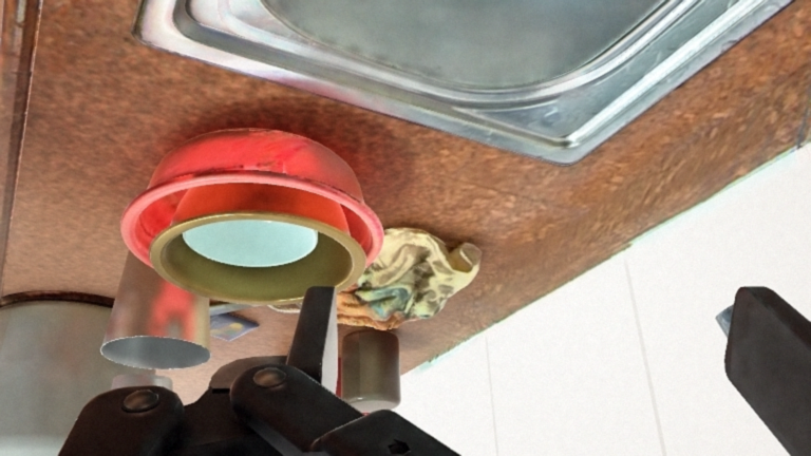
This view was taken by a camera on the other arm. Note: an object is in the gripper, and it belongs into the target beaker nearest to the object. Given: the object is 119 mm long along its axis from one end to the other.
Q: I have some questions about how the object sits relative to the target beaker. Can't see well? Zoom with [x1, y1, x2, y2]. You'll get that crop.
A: [30, 206, 280, 456]
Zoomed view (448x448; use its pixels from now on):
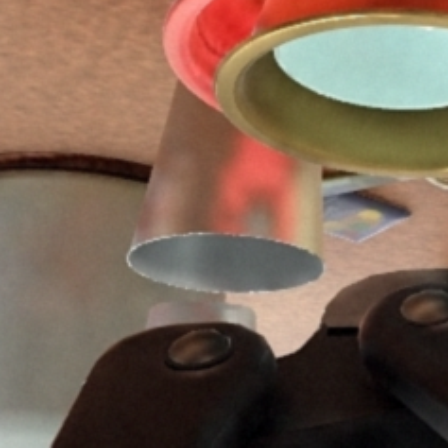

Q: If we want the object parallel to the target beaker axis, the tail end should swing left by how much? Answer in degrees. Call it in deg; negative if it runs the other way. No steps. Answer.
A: +1

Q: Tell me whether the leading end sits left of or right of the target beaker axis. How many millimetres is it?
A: 10.2 mm left

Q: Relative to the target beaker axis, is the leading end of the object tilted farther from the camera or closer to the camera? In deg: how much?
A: 9 degrees closer
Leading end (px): [204, 306]
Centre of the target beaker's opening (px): [228, 265]
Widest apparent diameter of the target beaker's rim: 195 px
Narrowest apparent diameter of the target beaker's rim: 58 px
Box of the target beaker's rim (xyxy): [129, 233, 323, 292]
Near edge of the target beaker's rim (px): [232, 234]
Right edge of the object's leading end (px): [254, 308]
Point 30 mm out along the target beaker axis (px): [222, 314]
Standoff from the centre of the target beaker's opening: 25.6 mm
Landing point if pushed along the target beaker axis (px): [209, 264]
